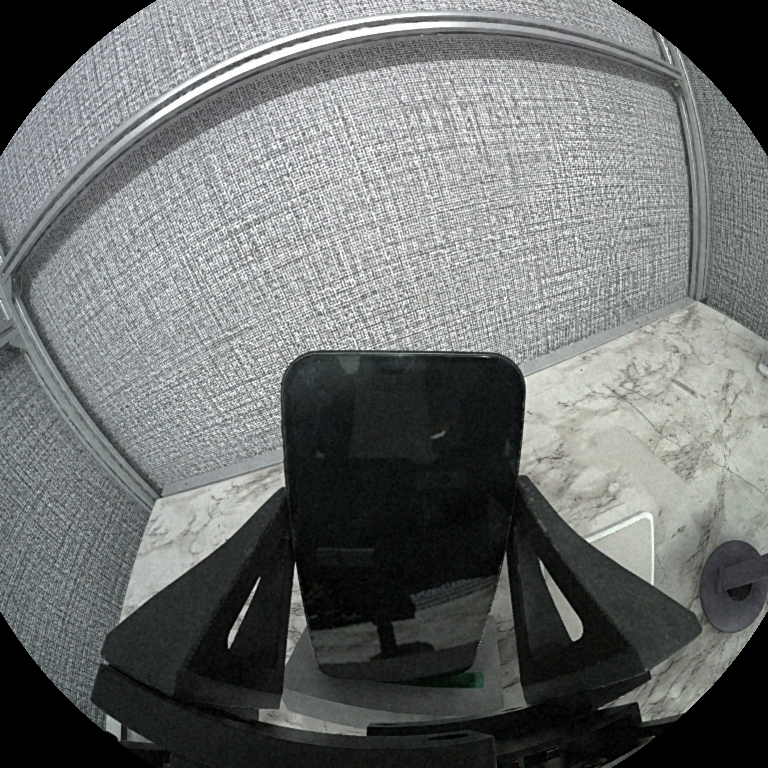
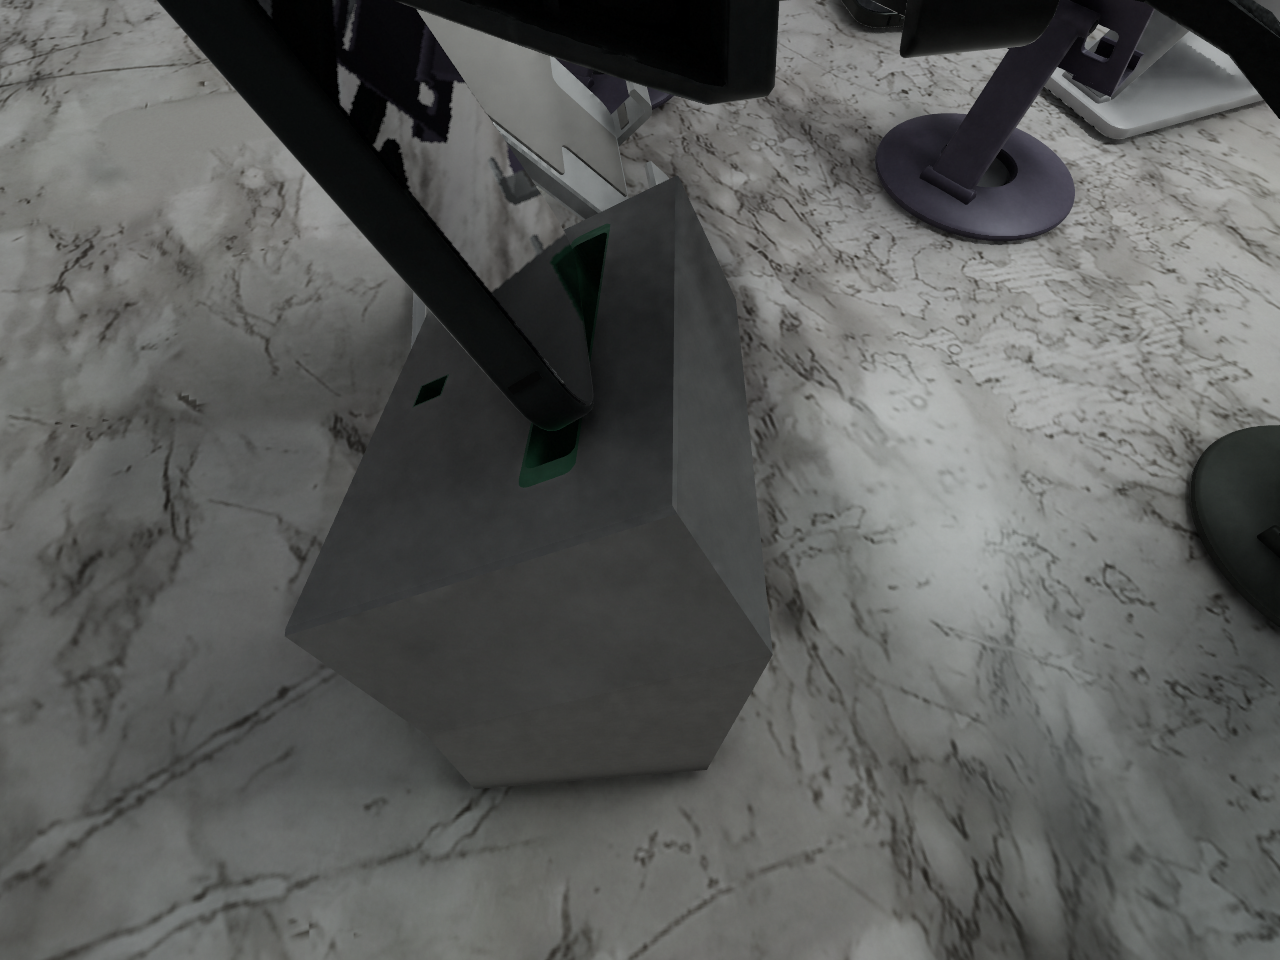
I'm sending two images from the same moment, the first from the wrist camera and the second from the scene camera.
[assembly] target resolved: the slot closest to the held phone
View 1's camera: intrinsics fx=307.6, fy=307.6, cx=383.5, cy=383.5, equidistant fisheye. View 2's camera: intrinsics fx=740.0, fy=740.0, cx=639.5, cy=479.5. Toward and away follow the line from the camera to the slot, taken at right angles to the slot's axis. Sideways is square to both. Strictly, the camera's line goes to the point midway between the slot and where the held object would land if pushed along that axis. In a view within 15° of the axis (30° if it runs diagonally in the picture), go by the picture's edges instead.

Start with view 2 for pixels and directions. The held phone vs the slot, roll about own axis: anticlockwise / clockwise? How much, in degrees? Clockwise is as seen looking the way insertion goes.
10° anticlockwise

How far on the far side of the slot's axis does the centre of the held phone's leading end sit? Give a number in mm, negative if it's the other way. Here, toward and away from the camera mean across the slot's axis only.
-1.7

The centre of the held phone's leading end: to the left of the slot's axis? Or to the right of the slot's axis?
left

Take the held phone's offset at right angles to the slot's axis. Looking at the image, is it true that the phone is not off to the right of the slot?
Yes

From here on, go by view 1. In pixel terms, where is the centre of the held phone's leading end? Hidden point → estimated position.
[395, 675]

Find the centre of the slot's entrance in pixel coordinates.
[399, 676]

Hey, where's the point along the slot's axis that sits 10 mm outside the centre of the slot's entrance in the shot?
[400, 667]

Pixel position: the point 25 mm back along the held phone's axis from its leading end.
[397, 648]

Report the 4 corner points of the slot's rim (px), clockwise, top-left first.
[327, 657], [475, 672], [475, 687], [322, 670]

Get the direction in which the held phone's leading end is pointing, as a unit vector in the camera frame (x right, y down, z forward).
[-0.01, 1.00, 0.08]

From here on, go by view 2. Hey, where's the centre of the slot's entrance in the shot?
[572, 329]

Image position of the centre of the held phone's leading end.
[570, 332]

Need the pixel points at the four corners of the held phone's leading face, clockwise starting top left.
[548, 274], [578, 255], [600, 415], [558, 439]

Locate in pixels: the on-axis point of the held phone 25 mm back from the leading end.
[485, 220]

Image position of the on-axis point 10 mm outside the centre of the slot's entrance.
[544, 286]

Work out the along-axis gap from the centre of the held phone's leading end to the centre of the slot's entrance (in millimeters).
0.7

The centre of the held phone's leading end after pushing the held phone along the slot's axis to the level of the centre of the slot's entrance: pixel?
[571, 335]

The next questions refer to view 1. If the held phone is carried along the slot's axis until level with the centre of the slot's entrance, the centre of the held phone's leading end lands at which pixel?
[395, 676]

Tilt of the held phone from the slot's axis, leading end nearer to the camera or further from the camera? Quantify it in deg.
3° nearer

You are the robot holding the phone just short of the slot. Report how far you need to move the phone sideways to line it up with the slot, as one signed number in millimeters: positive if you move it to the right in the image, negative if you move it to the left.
+1.9 mm

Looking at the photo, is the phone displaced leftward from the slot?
Yes
